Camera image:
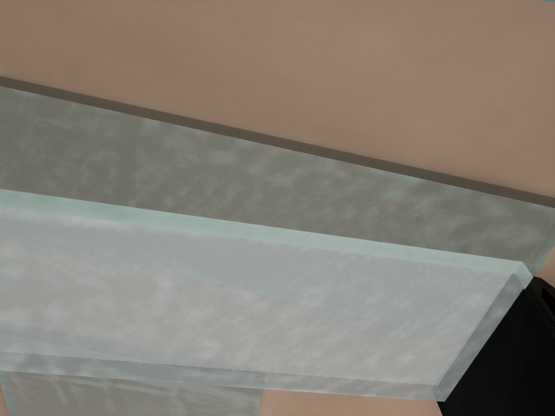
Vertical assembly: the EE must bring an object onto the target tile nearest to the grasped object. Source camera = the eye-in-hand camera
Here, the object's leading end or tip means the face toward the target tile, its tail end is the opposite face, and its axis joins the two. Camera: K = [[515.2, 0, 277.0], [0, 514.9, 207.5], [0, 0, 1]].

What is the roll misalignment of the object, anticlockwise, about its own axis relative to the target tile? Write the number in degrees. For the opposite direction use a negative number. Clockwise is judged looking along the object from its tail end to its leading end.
-4

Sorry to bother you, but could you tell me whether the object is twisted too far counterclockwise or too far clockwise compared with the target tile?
Clockwise

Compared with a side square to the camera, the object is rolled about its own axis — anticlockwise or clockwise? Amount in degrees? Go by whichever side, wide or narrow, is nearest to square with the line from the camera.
Clockwise, 10°

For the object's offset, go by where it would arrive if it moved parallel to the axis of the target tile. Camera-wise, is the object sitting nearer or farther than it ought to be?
farther

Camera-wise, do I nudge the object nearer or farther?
nearer

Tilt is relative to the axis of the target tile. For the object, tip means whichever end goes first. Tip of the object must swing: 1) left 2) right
2

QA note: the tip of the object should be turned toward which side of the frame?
Right

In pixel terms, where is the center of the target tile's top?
[247, 223]

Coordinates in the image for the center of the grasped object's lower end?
[216, 300]

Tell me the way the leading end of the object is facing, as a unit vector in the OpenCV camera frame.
[-0.10, -0.58, 0.81]

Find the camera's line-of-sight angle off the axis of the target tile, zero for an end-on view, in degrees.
38°

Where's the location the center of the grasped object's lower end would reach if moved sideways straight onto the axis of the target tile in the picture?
[229, 280]
